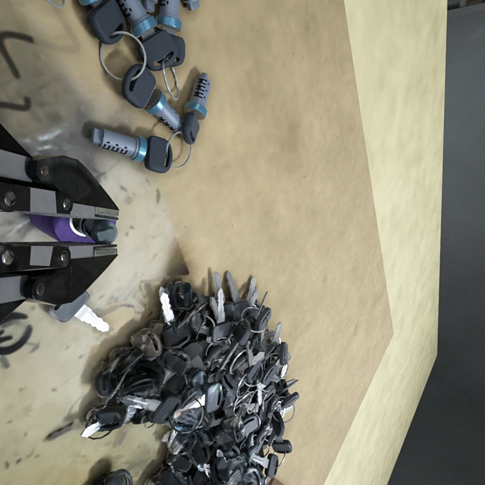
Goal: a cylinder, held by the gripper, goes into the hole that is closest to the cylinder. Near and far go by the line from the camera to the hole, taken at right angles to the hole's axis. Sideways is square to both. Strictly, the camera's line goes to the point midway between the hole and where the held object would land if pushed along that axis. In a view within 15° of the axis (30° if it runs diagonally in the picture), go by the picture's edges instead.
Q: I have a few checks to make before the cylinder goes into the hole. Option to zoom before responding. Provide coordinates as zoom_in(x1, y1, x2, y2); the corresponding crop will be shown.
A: zoom_in(40, 170, 150, 280)
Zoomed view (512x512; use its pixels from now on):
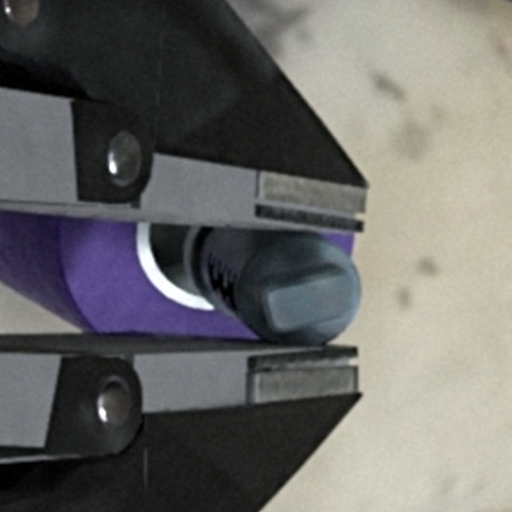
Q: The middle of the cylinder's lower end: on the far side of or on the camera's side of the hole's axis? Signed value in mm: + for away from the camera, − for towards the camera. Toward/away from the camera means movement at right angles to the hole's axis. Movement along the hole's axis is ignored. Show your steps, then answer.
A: Leading end at x=251, y=254, hole at x=217, y=234
Gap along the axis ≈ 2.9 mm
Pushed straight in, it lands at x=240, y=250
Its miss has a component of 27.3 px away from the camera
Scale that way ≈ 8.41 px/mm
Offset = 27.3 / 8.41 = 3.2 mm
Final answer: 3.2
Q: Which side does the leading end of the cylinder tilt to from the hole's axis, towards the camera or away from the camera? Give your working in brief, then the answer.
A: If it were straight, the cylinder would be seen about 26° from end-on
It's seen about 14° from end-on
Its rear end leans 26 - 14 = 12° towards the camera, so its leading end points away from the camera
Final answer: away
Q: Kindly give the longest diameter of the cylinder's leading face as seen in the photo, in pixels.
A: 133
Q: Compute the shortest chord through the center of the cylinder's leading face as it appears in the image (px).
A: 121
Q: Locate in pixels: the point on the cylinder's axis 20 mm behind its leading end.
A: x=288, y=283
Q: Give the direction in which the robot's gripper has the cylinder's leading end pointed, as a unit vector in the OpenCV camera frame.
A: [-0.57, -0.20, 0.80]
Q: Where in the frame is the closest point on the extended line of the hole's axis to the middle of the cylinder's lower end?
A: x=228, y=239
